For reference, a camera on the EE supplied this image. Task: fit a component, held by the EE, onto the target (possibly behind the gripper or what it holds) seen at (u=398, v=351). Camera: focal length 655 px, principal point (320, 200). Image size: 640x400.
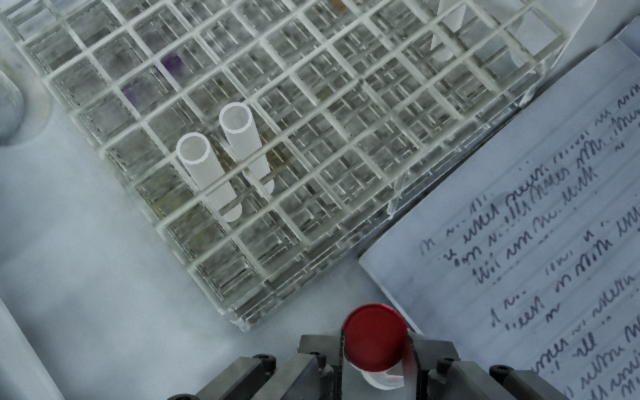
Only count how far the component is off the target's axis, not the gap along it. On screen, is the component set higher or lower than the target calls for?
higher
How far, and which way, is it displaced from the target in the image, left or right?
9.4 mm left
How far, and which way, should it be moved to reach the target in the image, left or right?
9.4 mm right
